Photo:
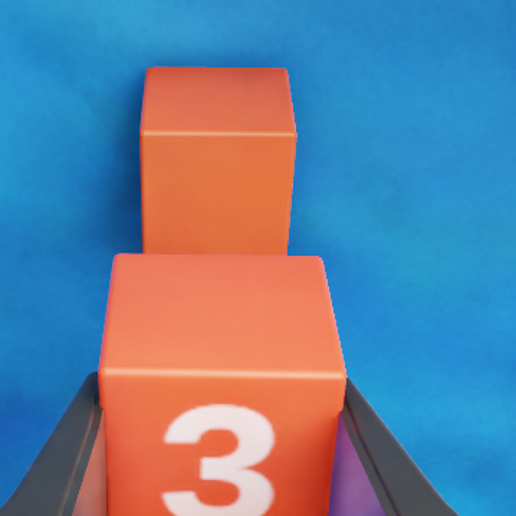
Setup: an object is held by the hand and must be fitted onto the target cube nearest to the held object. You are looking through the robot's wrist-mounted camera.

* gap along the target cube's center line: 55.4 mm
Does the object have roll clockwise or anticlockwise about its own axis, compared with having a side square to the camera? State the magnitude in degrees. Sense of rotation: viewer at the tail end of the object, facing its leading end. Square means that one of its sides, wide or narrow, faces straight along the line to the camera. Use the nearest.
clockwise, 3°
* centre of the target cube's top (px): (216, 201)
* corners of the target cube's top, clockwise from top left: (138, 131), (298, 132), (286, 265), (141, 264)
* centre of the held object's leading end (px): (215, 339)
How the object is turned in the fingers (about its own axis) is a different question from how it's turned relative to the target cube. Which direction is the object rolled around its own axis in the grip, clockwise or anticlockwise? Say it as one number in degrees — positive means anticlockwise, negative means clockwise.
0
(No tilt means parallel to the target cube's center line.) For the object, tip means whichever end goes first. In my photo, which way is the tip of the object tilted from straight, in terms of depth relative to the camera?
Away from the camera
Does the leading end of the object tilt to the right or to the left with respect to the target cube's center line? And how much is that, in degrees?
0°
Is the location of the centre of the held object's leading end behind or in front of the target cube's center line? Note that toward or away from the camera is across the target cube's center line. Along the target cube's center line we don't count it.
in front
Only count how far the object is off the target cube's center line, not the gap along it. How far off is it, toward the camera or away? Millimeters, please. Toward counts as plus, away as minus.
+9.2 mm
